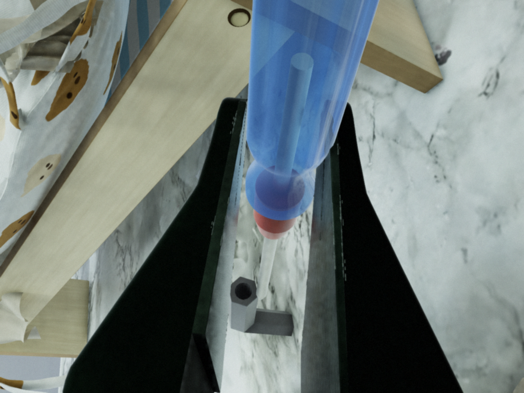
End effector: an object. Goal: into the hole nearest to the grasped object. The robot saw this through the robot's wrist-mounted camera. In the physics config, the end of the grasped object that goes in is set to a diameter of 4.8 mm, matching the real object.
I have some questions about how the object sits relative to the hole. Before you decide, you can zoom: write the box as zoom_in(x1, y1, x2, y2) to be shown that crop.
zoom_in(200, 250, 300, 350)
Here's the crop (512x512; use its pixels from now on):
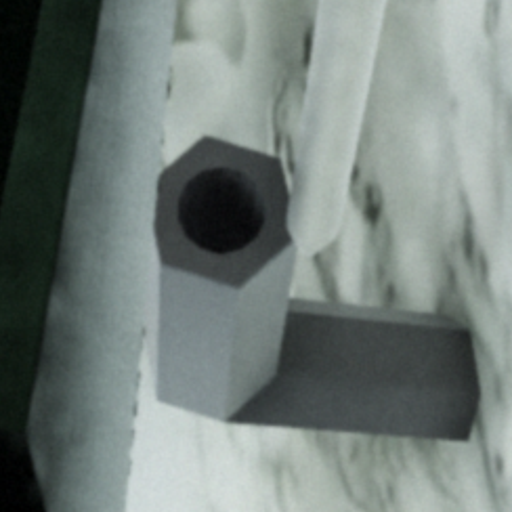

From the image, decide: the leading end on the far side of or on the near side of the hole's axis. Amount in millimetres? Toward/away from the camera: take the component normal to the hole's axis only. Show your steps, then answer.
Leading end at (308, 249), hole at (221, 209)
Gap along the axis ≈ 2.2 mm
Pushed straight in, it lands at (307, 256)
Its miss has a component of 34.6 px to the near side
Scale that way ≈ 10.56 px/mm
Offset = 34.6 / 10.56 = 3.3 mm
So: 3.3 mm to the near side
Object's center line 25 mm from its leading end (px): (324, 160)
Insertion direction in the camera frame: [-0.06, 0.46, 0.88]
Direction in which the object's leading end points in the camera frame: [-0.05, 0.46, 0.89]
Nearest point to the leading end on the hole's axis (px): (222, 202)
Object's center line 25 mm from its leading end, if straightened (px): (325, 159)
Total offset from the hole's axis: 9.0 mm
